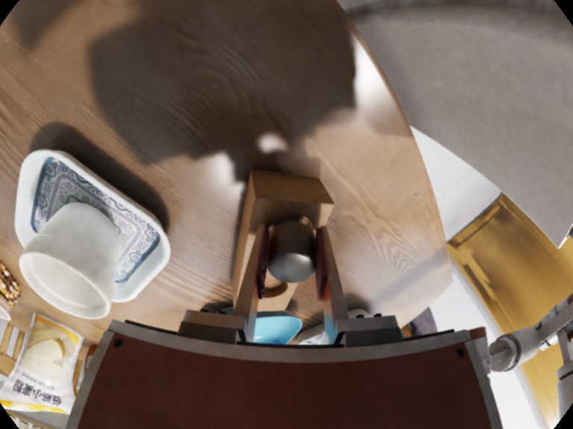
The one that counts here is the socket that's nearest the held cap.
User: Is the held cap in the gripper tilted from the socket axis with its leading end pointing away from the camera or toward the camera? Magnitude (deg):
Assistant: away, 5 degrees

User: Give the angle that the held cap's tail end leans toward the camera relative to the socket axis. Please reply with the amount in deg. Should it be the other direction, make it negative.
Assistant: 5

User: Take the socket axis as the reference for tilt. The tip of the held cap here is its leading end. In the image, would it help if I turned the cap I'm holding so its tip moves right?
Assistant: No
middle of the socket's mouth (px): (290, 232)
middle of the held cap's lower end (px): (292, 239)
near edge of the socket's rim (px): (285, 215)
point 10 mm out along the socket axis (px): (293, 242)
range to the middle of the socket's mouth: 16.7 cm
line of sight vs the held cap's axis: 43 degrees
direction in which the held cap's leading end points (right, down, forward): [0.03, -0.60, 0.80]
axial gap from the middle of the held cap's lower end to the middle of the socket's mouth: 7.2 mm
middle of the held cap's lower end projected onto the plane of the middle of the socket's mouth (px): (290, 232)
